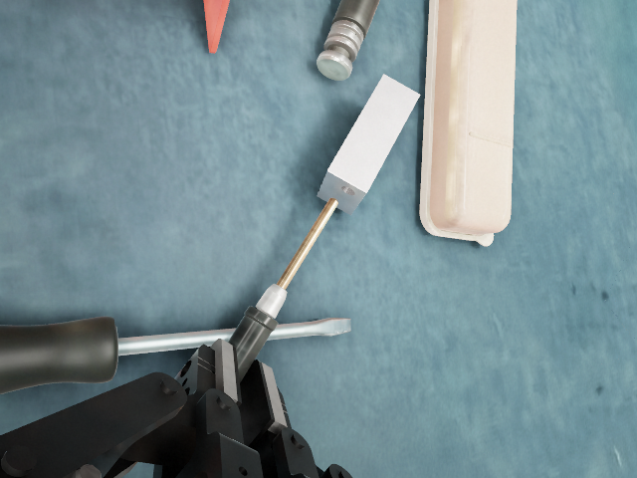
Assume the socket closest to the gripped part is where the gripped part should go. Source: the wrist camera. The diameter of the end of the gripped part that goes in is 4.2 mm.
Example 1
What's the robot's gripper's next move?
Swing the gripped part's tail end 2° to the right and 4° toward the viewer, pivoting on its leading end. Move the gripped part 3 mm to the right and 5 mm toward the viewer. Then push it straight in.
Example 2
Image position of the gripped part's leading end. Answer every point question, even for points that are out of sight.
(335, 199)
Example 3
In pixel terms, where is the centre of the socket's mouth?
(348, 190)
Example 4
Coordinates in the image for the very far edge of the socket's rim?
(346, 193)
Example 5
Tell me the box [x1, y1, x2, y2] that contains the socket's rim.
[341, 186, 355, 195]
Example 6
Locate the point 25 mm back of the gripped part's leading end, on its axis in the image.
(304, 248)
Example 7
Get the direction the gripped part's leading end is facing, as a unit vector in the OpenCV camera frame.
[0.51, -0.83, 0.24]
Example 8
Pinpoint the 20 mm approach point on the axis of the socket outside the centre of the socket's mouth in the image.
(326, 230)
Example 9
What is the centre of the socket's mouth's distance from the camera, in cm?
20.2 cm
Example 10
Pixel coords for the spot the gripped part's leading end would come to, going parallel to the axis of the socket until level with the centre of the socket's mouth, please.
(339, 191)
